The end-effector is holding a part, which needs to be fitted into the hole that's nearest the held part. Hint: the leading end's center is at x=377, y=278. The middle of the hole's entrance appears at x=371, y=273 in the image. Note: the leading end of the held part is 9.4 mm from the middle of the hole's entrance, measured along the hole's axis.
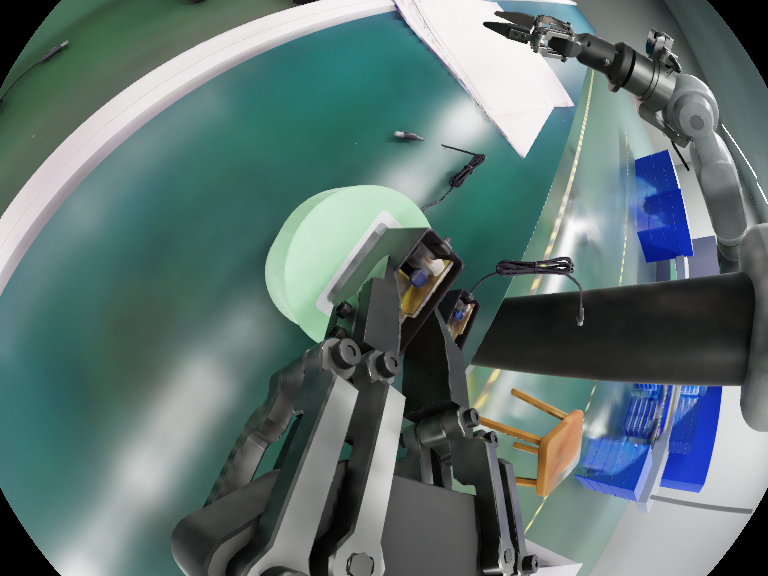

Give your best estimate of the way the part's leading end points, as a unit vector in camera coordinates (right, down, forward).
[-0.40, -0.17, 0.90]
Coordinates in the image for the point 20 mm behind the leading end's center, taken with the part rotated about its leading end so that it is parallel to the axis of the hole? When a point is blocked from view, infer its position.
x=398, y=288
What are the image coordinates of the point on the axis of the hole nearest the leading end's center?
x=379, y=277
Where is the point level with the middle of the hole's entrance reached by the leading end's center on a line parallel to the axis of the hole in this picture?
x=368, y=275
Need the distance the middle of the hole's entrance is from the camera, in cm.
16.3 cm
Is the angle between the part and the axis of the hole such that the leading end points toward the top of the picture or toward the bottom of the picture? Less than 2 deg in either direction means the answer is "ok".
ok
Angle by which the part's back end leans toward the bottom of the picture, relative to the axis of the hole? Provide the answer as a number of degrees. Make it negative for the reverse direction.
-1
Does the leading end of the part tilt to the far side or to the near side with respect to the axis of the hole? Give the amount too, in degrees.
9 deg to the far side
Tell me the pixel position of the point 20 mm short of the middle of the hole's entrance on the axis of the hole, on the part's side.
x=390, y=281
